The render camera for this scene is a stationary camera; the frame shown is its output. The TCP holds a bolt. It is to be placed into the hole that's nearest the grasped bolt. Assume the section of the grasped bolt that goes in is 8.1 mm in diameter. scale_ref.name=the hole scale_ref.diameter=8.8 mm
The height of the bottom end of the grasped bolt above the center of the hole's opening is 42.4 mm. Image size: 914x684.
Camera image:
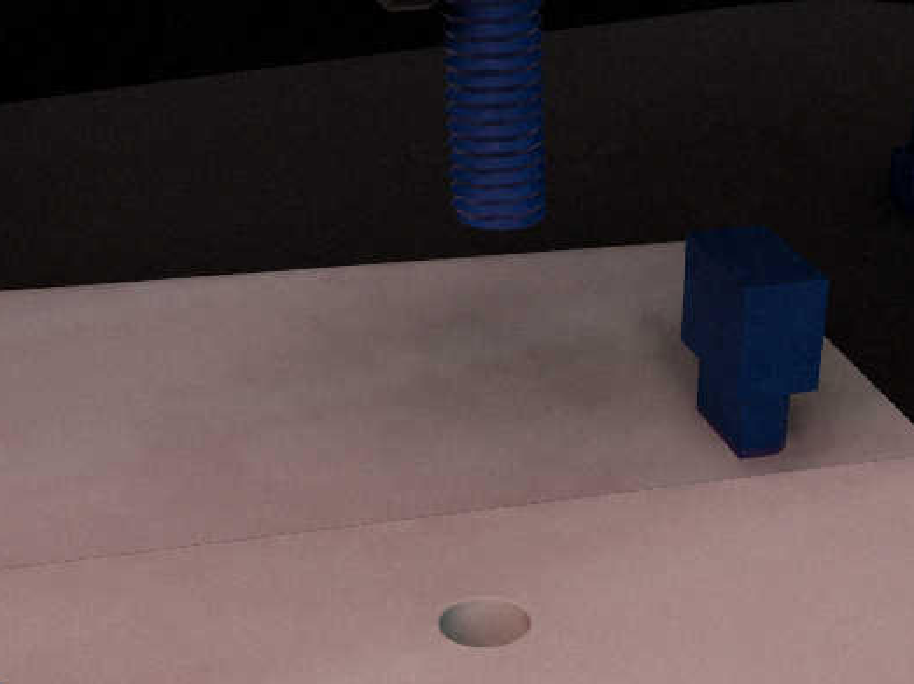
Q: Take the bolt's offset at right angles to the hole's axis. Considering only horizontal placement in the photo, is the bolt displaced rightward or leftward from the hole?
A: It's displaced rightward.

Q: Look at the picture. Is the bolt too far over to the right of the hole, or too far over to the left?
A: right

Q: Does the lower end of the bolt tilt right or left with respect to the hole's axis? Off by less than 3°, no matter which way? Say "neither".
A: neither

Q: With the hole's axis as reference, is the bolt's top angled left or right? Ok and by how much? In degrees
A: Left, 1.2°

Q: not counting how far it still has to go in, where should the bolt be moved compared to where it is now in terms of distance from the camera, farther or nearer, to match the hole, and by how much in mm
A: farther, 1.1 mm

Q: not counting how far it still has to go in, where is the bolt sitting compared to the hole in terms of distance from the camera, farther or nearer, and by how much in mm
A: nearer, 1.1 mm
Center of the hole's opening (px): [485, 621]
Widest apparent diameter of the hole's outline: 90 px
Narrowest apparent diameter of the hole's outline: 49 px
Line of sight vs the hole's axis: 56.7°
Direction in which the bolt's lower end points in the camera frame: [-0.04, 0.81, 0.58]
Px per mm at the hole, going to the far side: 5.4
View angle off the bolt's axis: 70.6°
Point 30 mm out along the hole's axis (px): [476, 343]
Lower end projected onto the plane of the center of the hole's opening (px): [507, 626]
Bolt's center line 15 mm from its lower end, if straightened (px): [496, 28]
